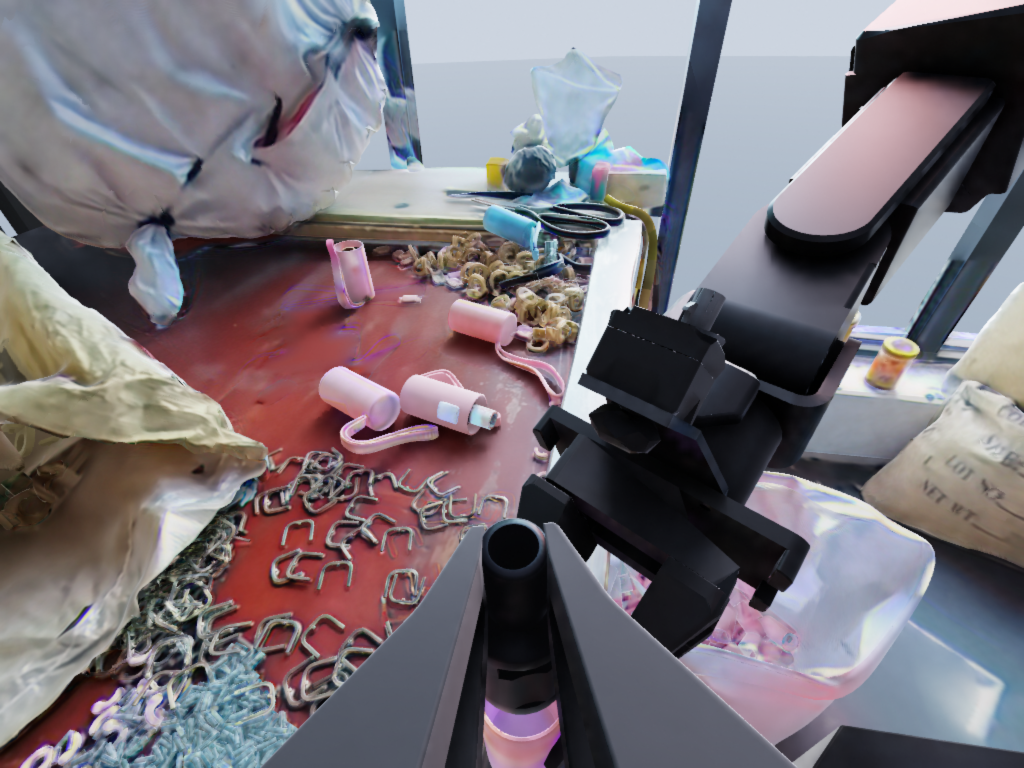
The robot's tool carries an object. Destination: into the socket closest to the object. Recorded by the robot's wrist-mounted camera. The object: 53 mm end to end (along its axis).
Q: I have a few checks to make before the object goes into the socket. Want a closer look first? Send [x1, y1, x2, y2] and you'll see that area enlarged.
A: [350, 428, 690, 768]
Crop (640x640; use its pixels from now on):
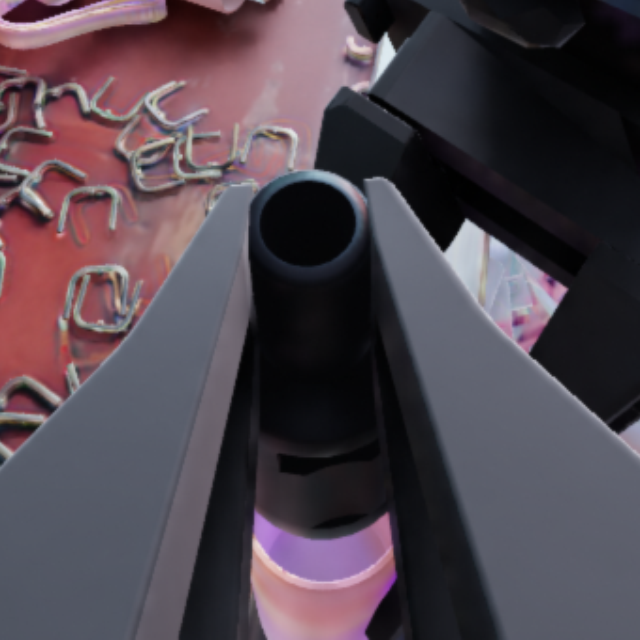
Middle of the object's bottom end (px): (321, 431)
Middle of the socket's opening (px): (324, 482)
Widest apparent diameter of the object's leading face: 204 px
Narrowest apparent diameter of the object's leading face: 188 px
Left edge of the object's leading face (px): (227, 435)
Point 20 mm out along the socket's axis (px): (323, 434)
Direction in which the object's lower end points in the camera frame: [0.04, 0.79, 0.62]

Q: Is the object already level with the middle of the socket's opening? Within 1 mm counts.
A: No
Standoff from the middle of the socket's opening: 31.3 mm
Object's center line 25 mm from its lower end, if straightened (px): (319, 350)
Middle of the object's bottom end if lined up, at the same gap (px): (322, 403)
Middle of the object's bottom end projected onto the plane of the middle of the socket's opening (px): (324, 508)

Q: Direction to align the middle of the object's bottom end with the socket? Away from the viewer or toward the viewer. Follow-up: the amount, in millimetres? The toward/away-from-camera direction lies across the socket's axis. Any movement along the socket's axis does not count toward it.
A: 3.9 mm away
